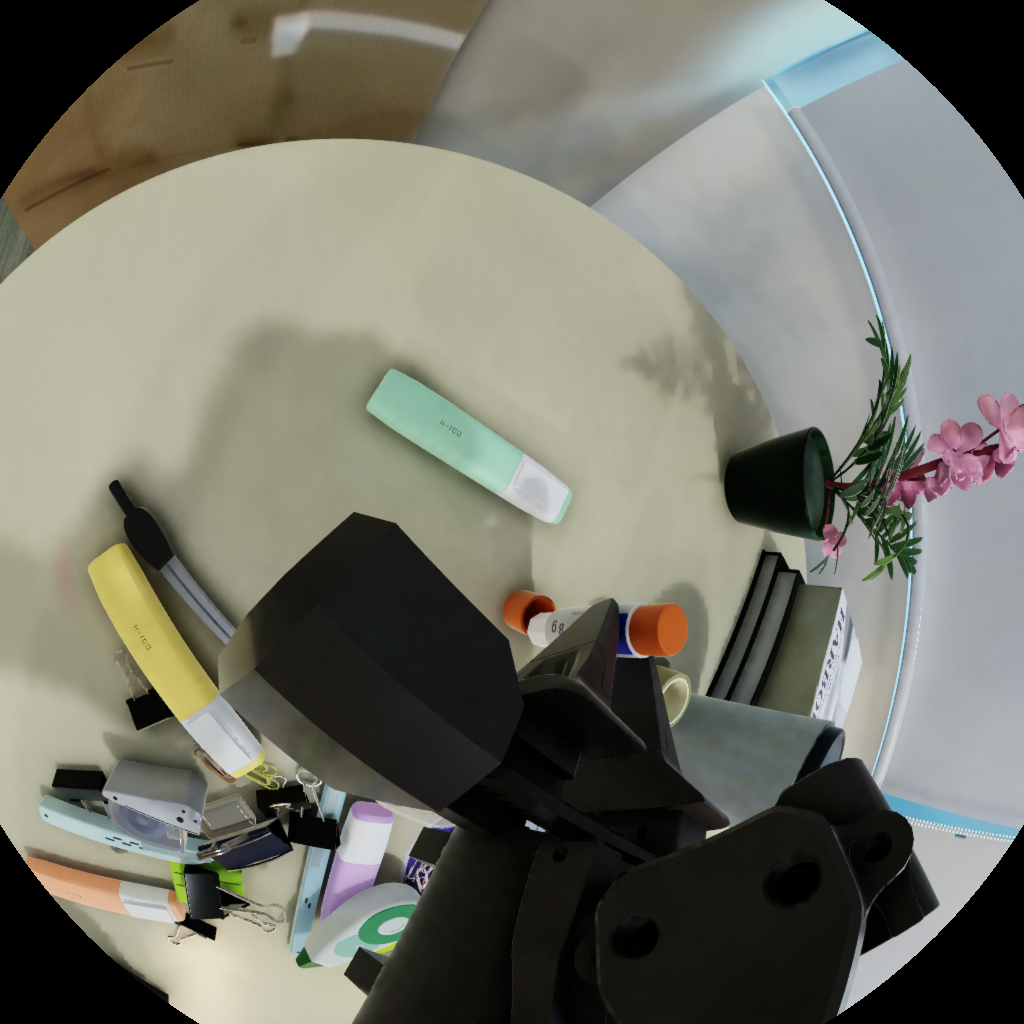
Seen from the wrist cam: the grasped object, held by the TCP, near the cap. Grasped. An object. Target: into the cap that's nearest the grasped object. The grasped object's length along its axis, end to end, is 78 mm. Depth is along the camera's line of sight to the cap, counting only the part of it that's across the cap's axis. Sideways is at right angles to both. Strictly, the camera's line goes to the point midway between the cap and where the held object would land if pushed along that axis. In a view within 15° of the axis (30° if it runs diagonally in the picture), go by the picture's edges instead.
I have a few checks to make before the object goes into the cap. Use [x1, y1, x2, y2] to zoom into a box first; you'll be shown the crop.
[490, 580, 590, 680]
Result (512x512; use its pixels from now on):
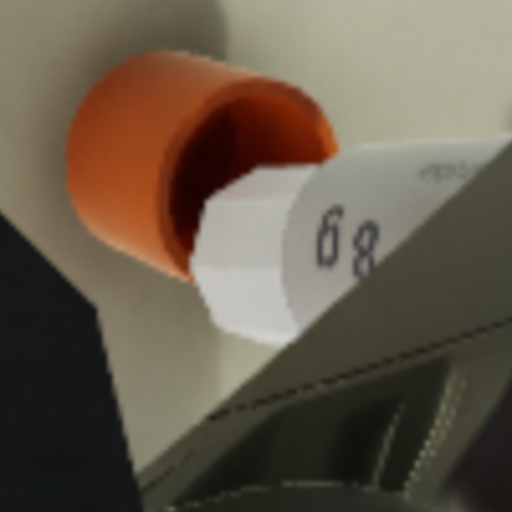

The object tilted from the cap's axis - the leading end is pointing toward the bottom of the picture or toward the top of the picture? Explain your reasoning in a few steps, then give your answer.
Leading end at x=264, y=256
10 mm back along its center line: x=328, y=257
If it were straight, that would be at x=325, y=281
The difference has a component of 23.1 px toward the top of the picture
At about 10.98 px/mm, that's 23.1 / 10.98 = 2.1 mm
Its rear end leans asin(2.1 / 10) = 12° that way, so its leading end points toward the bottom of the picture
Answer: down

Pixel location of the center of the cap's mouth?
x=250, y=187

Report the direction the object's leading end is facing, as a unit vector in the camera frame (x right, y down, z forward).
[-0.52, 0.22, 0.83]

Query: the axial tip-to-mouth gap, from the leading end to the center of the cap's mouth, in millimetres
4.2 mm

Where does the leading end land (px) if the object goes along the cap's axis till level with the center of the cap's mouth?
x=240, y=246

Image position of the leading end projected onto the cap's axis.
x=275, y=196
